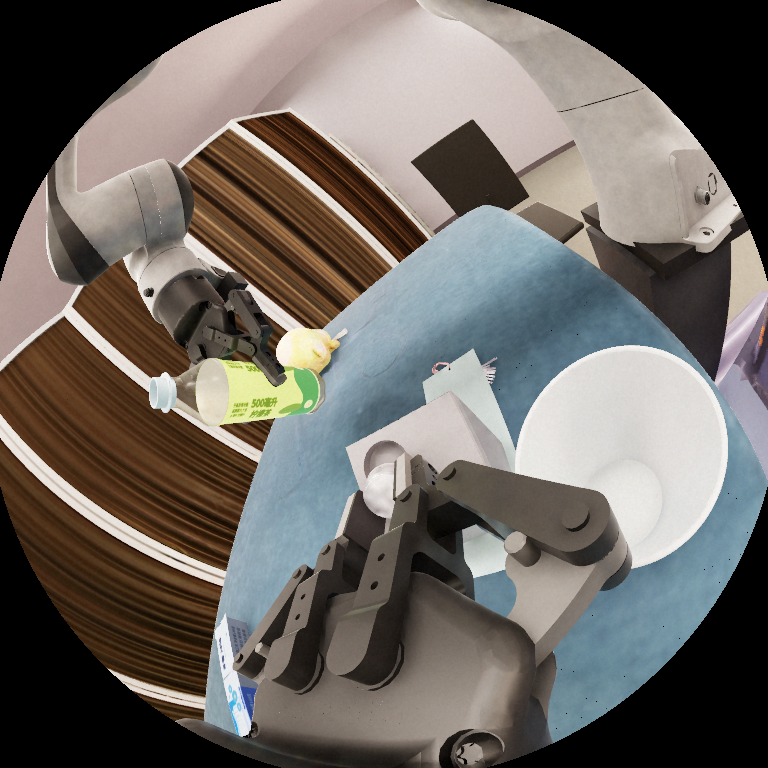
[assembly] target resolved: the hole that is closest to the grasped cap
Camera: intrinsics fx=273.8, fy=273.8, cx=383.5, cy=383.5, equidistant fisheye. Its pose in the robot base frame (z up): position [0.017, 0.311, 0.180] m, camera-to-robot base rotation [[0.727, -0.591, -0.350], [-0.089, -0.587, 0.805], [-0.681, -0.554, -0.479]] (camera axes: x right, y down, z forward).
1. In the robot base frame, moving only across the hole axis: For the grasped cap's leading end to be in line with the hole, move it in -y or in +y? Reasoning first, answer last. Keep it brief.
Move down in the image ≈ -11.9 mm, along [-0.37, -0.82, -0.43]
Move away from the camera ≈ 8.0 mm, along [-0.93, 0.28, 0.26]
y: -11.9 × -0.82 + 8.0 × 0.28 = 12.0 mm
=> +y

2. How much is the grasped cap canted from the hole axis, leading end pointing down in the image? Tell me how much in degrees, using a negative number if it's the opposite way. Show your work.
Leading end at [392, 486]
10 mm back along its center line: [390, 495]
If it were straight, that would be at [383, 488]
The difference has a component of 8.0 px down in the image
At about 1.96 px/mm, that's 8.0 / 1.96 = 4.1 mm
Its tail end leans asin(4.1 / 10) = 24° that way, so its leading end points up in the image
=> -24

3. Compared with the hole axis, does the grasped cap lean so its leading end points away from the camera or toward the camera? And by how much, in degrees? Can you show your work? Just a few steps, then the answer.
Leading end at [392, 486]
10 mm back along its center line: [390, 495]
If it were straight, that would be at [383, 488]
The difference has a component of 4.7 px toward the camera
At about 1.77 px/mm, that's 4.7 / 1.77 = 2.7 mm
Its tail end leans asin(2.7 / 10) = 16° that way, so its leading end points away from the camera
=> Away, 16 deg

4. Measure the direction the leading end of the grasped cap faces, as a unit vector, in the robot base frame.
[-0.18, 0.84, -0.51]

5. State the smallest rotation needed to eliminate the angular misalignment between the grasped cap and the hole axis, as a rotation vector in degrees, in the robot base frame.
[-29, -6, 0]

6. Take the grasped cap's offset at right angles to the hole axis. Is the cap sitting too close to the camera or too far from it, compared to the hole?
Too close

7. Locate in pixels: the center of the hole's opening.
[385, 465]

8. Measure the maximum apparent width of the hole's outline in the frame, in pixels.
51 px

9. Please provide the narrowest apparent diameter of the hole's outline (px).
46 px

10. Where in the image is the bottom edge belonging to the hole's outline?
[388, 491]

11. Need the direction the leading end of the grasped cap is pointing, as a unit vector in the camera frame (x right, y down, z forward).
[0.14, -0.11, 0.98]

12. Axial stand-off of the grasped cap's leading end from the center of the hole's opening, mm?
10.1 mm

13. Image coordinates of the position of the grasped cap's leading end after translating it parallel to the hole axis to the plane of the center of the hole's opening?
[400, 484]

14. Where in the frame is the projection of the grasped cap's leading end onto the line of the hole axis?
[377, 466]
